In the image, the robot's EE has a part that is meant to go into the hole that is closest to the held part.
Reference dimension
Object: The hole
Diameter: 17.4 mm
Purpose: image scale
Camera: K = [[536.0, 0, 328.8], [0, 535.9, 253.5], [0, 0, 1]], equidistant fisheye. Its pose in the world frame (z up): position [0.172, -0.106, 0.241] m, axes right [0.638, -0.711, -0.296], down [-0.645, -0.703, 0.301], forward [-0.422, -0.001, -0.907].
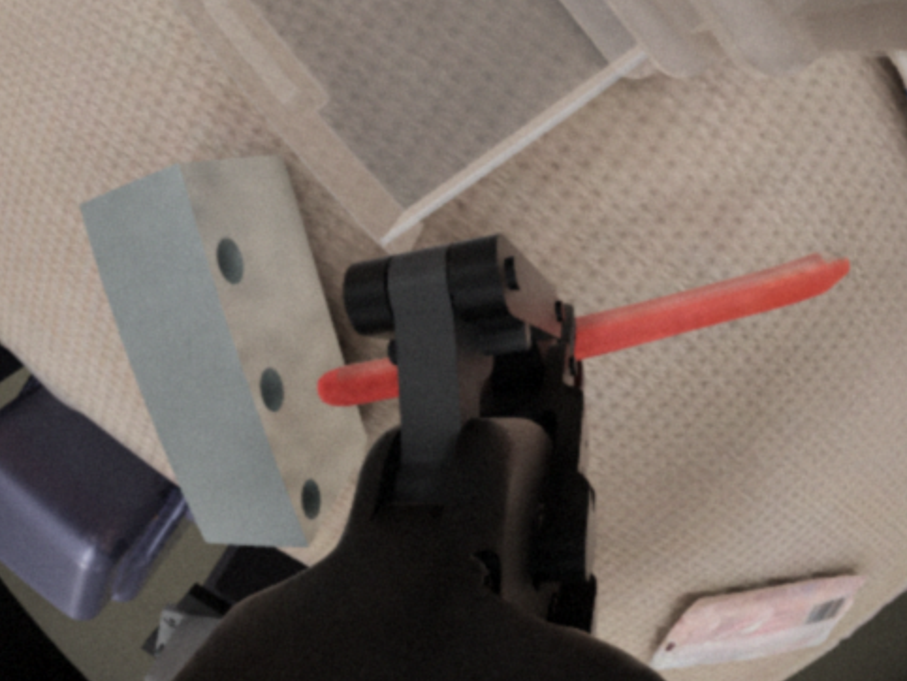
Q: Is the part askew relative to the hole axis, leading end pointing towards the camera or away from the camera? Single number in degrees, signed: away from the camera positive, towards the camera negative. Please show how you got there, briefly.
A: If it were straight, the part would be seen about 65° from end-on
It's seen about 66° from end-on
Its tail end leans 66 - 65 = 1° away from the camera, so its leading end points towards the camera
So: -1
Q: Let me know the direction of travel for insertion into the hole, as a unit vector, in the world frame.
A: [-0.87, 0.49, 0.00]
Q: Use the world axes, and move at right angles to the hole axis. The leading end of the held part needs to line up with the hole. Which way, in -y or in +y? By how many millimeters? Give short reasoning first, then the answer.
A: Move down in the image ≈ -2.5 mm, along [-0.43, -0.77, 0.47]
Move away from the camera ≈ -1.5 mm, along [-0.23, -0.41, -0.88]
y: -2.5 × -0.77 + -1.5 × -0.41 = 2.5 mm
So: +y, 2.5 mm
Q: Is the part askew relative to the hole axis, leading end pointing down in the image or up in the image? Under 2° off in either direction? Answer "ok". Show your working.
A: Leading end at (322, 390)
50 mm back along its center line: (455, 367)
If it were straight, that would be at (455, 369)
The difference has a component of 2.5 px up in the image
At about 2.93 px/mm, that's 2.5 / 2.93 = 0.9 mm
Its tail end leans asin(0.9 / 50) = 1° that way, so its leading end points down in the image
So: ok
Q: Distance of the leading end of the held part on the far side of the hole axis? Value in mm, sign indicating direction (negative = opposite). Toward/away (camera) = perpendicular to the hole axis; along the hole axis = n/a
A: 1.5
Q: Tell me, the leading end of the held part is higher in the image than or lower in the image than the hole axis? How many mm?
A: lower, 2.5 mm
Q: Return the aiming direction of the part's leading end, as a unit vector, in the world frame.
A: [-0.88, 0.48, 0.03]
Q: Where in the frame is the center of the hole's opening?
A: (272, 389)
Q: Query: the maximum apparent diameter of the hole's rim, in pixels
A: 45 px
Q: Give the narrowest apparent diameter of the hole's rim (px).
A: 23 px
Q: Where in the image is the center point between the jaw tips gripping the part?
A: (546, 352)
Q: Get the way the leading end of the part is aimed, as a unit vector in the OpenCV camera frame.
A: [-0.91, 0.23, 0.35]
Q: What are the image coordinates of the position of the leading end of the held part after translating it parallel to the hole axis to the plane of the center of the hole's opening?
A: (275, 395)
